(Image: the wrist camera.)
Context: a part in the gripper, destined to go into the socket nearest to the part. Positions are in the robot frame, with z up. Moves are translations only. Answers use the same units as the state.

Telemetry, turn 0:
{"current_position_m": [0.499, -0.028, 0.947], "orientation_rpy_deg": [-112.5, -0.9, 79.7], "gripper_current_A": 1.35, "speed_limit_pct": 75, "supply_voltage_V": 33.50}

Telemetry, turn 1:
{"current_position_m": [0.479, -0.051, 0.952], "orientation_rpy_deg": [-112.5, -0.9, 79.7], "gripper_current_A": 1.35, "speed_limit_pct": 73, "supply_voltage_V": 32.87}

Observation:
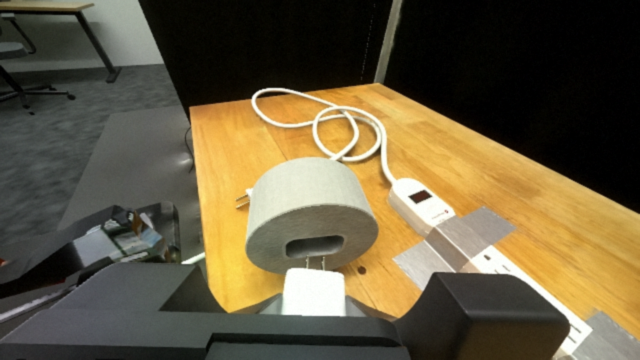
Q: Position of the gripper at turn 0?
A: [0.499, -0.028, 0.947]

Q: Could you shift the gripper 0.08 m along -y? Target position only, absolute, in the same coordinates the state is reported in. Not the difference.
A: [0.479, -0.131, 0.952]
